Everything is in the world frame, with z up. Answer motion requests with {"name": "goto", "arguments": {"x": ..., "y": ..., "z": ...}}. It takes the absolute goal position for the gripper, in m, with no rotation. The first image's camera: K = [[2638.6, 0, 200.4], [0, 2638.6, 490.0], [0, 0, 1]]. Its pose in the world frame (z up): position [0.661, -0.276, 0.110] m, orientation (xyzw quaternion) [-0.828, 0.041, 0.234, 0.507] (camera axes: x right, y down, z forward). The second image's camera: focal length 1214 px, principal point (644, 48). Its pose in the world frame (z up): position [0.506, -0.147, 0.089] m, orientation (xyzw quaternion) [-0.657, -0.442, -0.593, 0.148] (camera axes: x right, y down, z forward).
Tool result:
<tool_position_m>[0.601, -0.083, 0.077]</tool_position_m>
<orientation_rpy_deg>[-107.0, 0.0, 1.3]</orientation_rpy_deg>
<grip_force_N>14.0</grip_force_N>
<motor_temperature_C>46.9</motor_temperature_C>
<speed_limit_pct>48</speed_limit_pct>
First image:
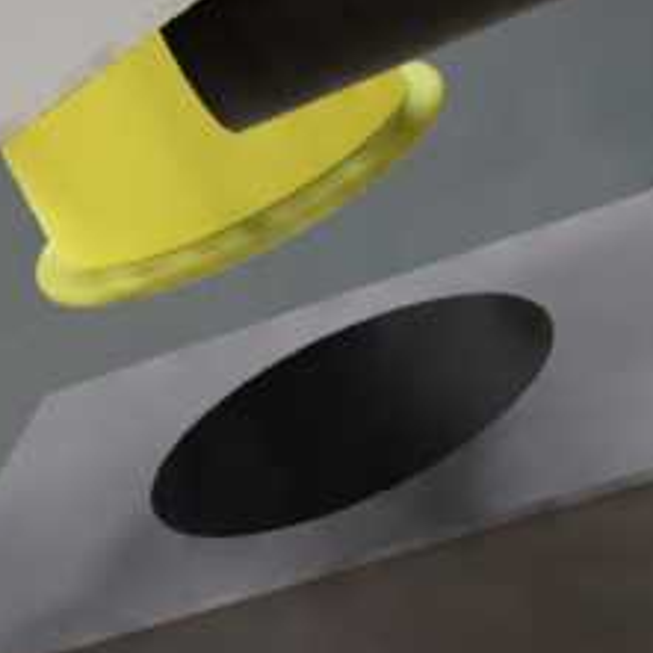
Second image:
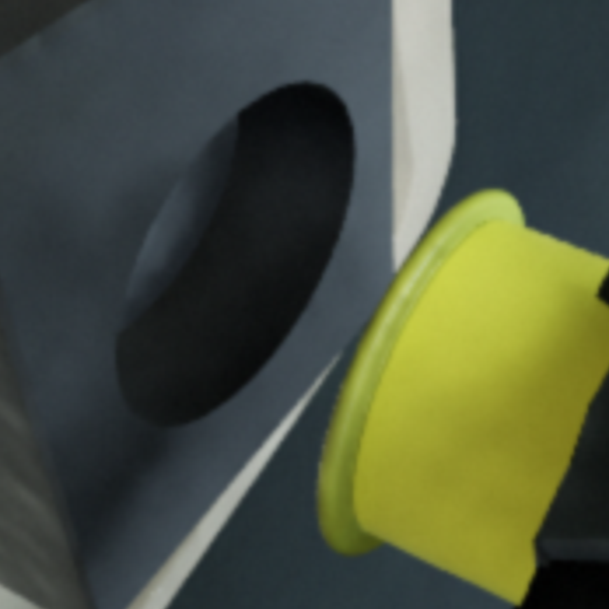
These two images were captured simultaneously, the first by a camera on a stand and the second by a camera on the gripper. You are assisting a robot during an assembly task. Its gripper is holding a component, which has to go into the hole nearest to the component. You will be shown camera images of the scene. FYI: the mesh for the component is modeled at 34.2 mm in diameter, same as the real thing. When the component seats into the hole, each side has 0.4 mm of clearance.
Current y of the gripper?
-0.083 m
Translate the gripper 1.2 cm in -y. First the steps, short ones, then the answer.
Now at [0.601, -0.083, 0.077]
Move by [0.000, -0.012, 0.000]
x: 0.601 + 0.000 = 0.601
y: -0.083 - 0.012 = -0.095
z: 0.077 + 0.000 = 0.077
So: {"name": "goto", "arguments": {"x": 0.601, "y": -0.095, "z": 0.077}}
